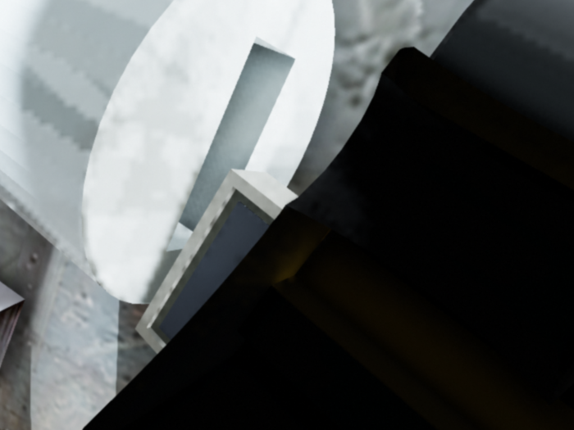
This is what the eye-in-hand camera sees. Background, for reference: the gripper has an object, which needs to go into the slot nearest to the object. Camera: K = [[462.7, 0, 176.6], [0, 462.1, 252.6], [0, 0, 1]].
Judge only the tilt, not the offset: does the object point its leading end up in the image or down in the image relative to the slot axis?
up
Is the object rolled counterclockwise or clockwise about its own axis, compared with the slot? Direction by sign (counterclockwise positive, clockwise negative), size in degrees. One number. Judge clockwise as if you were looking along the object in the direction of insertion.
0
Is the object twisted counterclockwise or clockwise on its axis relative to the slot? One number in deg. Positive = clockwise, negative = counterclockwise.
0
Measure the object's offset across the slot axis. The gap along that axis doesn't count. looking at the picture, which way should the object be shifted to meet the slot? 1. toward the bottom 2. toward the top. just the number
2
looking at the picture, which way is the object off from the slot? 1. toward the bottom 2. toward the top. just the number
1
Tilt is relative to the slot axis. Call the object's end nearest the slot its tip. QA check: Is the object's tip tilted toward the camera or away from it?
The tip is tilted 2° toward the camera.
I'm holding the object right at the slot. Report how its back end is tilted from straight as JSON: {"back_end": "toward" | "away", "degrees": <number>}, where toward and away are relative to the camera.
{"back_end": "away", "degrees": 2}
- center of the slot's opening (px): x=229, y=156
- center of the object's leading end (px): x=198, y=253
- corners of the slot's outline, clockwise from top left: x=256, y=36, x=295, y=58, x=210, y=244, x=166, y=251
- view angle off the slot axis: 61°
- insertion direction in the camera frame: [-0.71, -0.52, 0.47]
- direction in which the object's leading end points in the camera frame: [-0.65, -0.63, 0.42]
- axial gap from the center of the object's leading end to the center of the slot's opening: 5 mm
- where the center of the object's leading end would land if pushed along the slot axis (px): x=182, y=241
